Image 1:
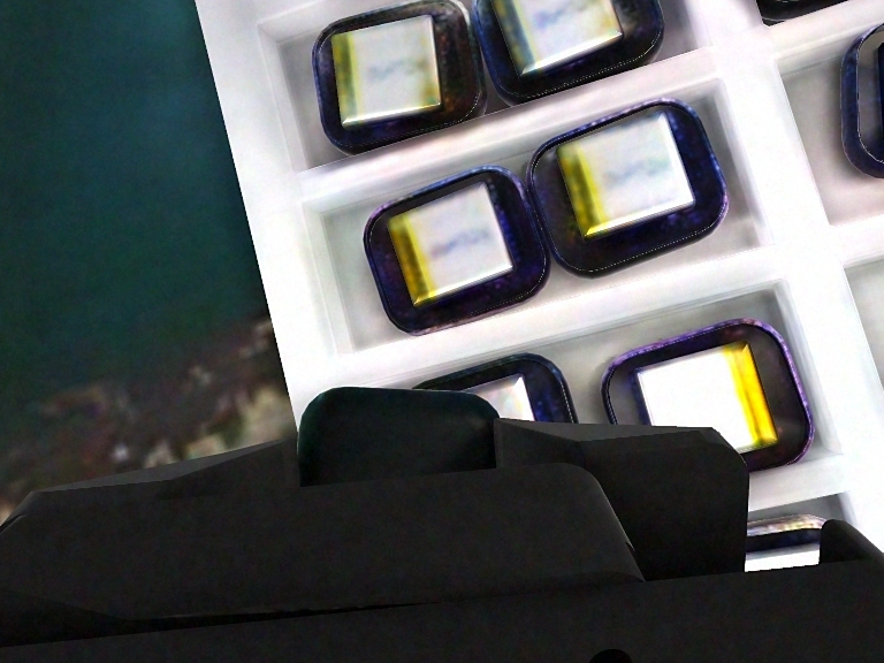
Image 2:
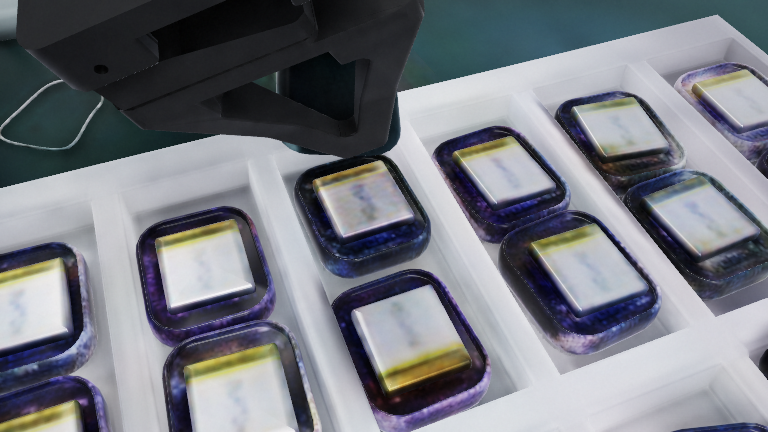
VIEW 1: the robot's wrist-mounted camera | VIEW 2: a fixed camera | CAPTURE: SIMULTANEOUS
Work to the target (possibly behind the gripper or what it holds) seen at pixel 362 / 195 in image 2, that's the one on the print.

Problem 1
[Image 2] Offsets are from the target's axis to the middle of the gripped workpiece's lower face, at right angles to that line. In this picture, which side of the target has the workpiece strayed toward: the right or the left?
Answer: It has strayed toward the left.

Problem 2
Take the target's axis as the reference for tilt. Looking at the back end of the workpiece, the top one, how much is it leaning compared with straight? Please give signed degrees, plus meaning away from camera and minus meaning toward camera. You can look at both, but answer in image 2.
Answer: -12°

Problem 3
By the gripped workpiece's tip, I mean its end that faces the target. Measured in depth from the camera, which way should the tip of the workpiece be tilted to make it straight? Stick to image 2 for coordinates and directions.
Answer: Toward the camera

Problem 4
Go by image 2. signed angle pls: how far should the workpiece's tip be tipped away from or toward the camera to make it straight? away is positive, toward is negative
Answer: -12°

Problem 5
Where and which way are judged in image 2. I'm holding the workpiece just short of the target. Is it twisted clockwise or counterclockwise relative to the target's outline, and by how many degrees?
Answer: Clockwise, 18 degrees.

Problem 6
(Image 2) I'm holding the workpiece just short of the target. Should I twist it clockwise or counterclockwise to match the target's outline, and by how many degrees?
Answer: Counterclockwise, 18 degrees.

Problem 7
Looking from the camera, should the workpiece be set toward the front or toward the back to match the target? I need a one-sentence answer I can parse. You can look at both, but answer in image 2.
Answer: It should be set toward the front.

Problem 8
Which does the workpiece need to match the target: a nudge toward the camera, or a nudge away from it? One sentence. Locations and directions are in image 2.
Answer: It needs a nudge toward the camera.

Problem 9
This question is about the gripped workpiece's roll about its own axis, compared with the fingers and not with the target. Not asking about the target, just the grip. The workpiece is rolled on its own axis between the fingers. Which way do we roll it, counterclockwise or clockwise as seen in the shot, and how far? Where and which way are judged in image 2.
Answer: Counterclockwise, 8°

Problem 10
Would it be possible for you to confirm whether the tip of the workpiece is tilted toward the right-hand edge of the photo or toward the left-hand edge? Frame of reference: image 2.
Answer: It is tilted toward the left-hand edge.

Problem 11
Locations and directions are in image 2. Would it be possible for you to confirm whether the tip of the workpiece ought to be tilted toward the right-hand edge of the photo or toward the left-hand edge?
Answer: It ought to be tilted toward the right-hand edge.

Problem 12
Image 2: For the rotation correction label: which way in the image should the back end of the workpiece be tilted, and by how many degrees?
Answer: Left, 6°
